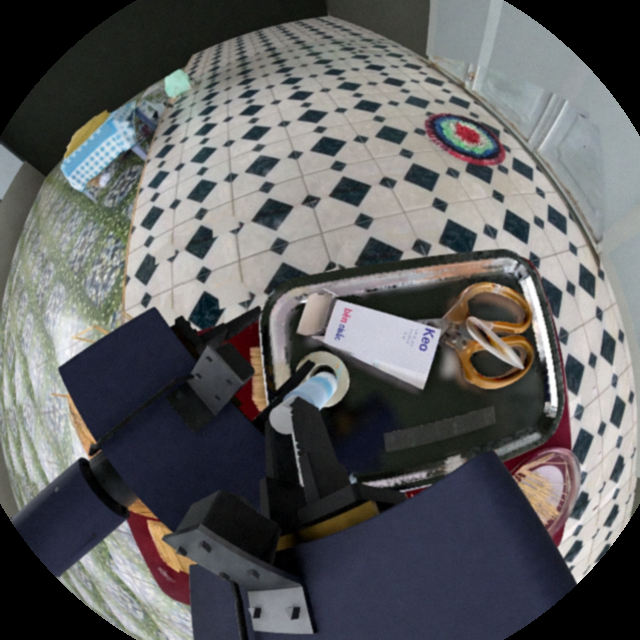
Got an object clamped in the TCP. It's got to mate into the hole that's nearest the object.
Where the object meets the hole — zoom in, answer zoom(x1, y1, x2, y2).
zoom(280, 320, 380, 420)
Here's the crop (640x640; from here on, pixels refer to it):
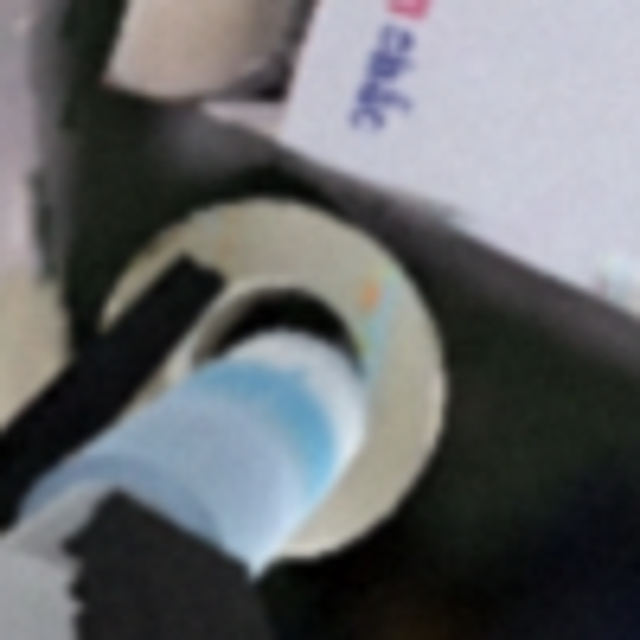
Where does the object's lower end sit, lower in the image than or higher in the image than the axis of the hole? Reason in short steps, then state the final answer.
Leading end at [287, 408], hole at [264, 379]
Gap along the axis ≈ 5.5 mm
Pushed straight in, it lands at [292, 407]
Its miss has a component of 28.1 px toward the bottom of the picture
Scale that way ≈ 7.34 px/mm
Offset = 28.1 / 7.34 = 3.8 mm
So: Lower
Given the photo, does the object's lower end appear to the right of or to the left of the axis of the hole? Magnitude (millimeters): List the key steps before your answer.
Leading end at [287, 408], hole at [264, 379]
Gap along the axis ≈ 5.5 mm
Pushed straight in, it lands at [292, 407]
Its miss has a component of 28.1 px to the right
Scale that way ≈ 7.36 px/mm
Offset = 28.1 / 7.36 = 3.8 mm
So: 3.8 mm right
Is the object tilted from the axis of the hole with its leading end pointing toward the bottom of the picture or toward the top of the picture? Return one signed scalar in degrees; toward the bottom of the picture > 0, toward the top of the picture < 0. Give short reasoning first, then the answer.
Leading end at [287, 408]
50 mm back along its center line: [162, 520]
If it were straight, that would be at [230, 417]
The difference has a component of 105.6 px toward the bottom of the picture
At about 9.67 px/mm, that's 105.6 / 9.67 = 10.9 mm
Its back end leans asin(10.9 / 50) = 13° that way, so its leading end points toward the top of the picture
So: -13
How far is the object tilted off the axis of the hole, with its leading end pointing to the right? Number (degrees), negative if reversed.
8
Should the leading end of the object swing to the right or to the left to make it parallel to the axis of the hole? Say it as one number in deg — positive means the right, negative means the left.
-8
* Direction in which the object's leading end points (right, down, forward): [0.27, 0.00, 0.96]
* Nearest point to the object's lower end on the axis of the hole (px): [259, 379]
